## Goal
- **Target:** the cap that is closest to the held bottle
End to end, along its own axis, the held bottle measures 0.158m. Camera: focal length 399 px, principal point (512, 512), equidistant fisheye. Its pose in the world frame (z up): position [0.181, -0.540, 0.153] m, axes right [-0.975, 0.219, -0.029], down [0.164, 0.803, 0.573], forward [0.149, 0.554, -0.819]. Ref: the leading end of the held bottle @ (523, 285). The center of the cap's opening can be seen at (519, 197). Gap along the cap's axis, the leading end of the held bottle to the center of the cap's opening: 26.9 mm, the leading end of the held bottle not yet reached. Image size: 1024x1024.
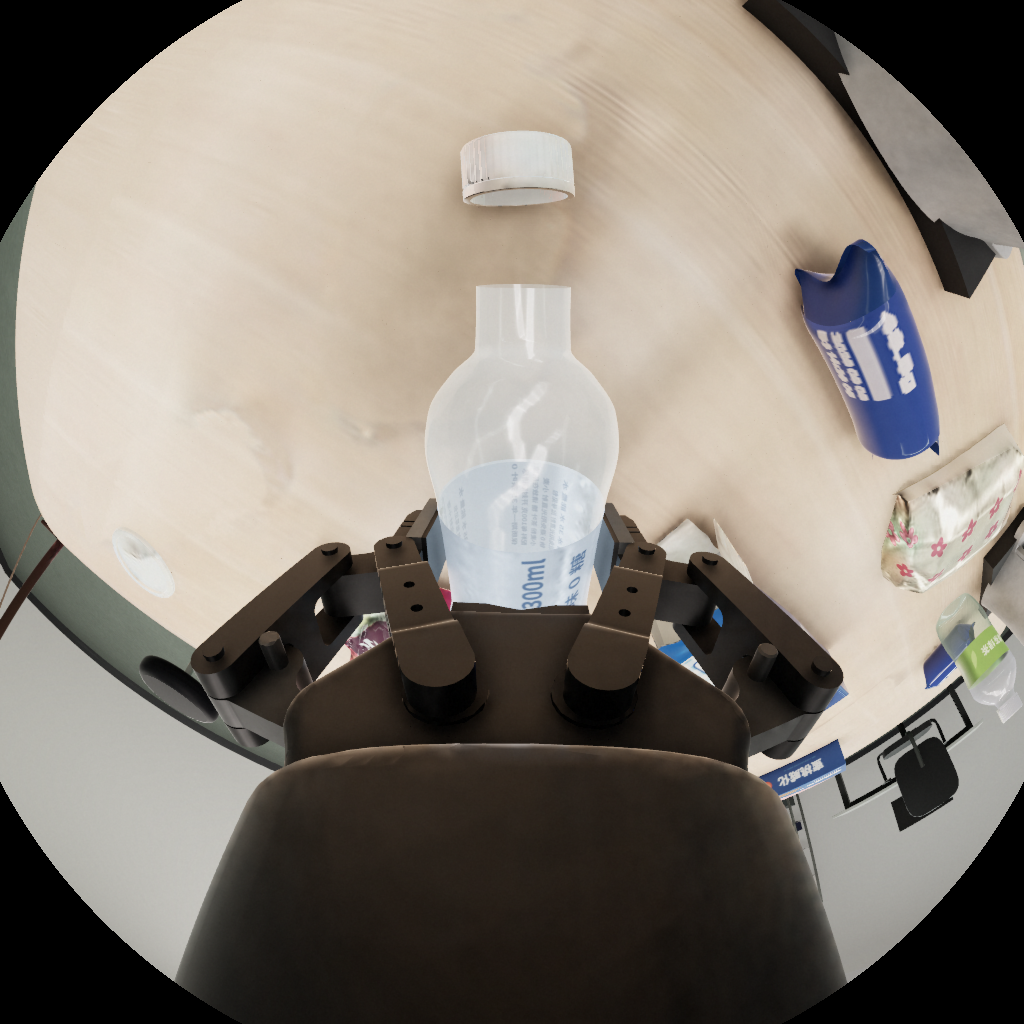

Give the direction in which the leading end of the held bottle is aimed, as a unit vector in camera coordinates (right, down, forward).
[0.00, -0.82, -0.57]
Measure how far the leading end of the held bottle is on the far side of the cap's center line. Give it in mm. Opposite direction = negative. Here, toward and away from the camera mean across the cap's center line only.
-8.9
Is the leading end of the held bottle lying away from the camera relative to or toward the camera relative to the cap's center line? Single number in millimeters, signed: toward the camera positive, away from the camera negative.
8.9
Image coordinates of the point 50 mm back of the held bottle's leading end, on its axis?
(521, 448)
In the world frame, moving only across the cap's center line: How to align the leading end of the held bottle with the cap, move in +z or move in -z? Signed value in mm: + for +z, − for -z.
-8.9
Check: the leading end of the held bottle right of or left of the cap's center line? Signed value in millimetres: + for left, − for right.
0.3
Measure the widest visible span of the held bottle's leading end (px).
94 px
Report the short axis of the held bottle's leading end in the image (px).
4 px
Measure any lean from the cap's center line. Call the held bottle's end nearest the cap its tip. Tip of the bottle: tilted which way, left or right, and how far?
3° to the right
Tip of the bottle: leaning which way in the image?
Right
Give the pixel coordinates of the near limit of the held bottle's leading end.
(523, 287)
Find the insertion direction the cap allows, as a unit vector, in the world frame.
[-0.16, -0.99, 0.00]
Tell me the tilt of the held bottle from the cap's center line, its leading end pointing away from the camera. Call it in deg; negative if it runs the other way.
0
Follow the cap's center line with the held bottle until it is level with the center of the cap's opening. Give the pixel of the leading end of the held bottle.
(517, 192)
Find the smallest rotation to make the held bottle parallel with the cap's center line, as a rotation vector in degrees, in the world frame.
[0, 0, 3]
